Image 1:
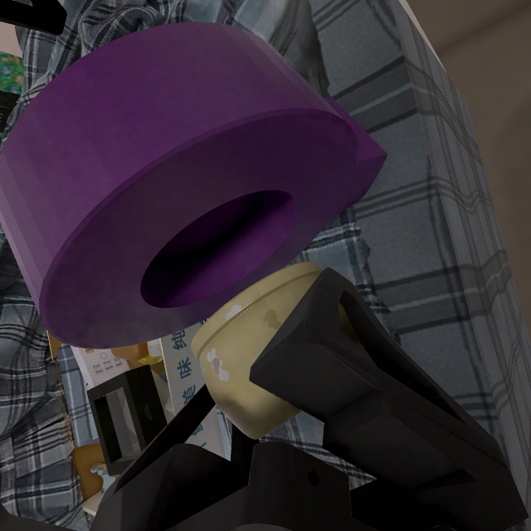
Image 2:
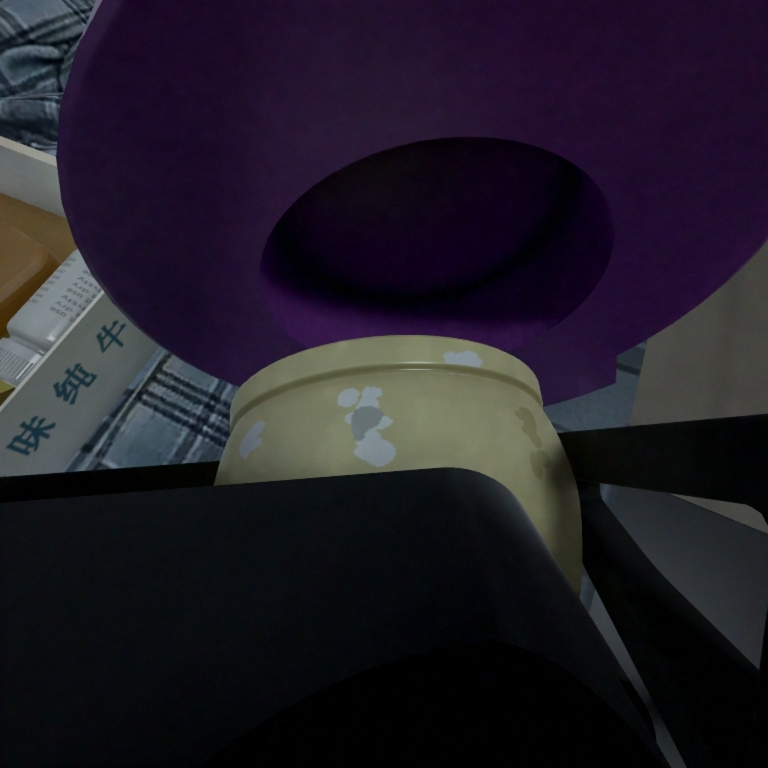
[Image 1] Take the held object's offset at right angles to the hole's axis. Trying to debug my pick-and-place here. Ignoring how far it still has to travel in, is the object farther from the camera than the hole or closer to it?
Farther
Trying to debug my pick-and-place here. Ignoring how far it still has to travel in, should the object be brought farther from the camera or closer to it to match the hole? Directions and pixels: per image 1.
Closer
